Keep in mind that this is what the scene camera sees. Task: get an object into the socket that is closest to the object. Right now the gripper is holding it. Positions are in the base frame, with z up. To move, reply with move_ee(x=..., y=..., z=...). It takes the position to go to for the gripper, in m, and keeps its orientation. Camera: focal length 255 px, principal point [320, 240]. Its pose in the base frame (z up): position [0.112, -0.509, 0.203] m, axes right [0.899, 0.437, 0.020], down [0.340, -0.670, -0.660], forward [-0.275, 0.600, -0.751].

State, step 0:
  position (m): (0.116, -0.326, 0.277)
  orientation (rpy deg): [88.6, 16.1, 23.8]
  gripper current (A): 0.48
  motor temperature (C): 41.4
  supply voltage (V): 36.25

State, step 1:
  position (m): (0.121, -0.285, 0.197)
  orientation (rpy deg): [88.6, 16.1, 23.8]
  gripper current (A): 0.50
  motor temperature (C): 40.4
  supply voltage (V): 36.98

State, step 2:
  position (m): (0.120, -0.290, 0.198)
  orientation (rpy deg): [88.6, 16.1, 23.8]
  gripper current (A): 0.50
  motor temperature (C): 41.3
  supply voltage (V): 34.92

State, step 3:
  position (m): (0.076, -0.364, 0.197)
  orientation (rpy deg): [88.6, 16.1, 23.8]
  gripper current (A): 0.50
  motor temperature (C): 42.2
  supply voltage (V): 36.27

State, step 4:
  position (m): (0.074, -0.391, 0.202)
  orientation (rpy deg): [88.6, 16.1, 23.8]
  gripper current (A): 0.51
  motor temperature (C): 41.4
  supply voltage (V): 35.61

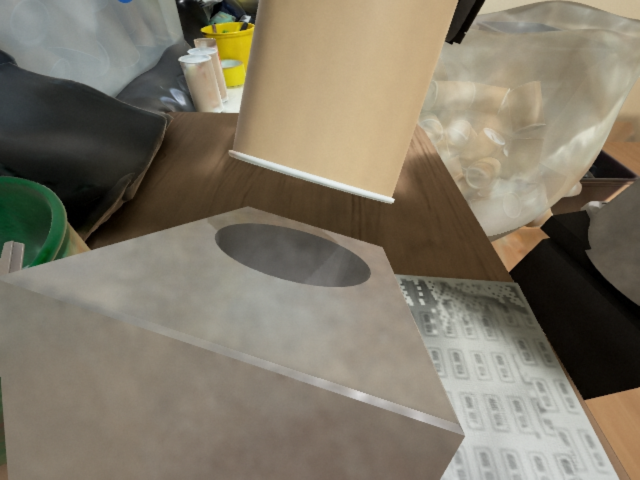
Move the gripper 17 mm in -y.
move_ee(x=0.074, y=-0.408, z=0.202)
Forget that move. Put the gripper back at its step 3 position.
move_ee(x=0.076, y=-0.364, z=0.197)
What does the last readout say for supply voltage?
35.61 V
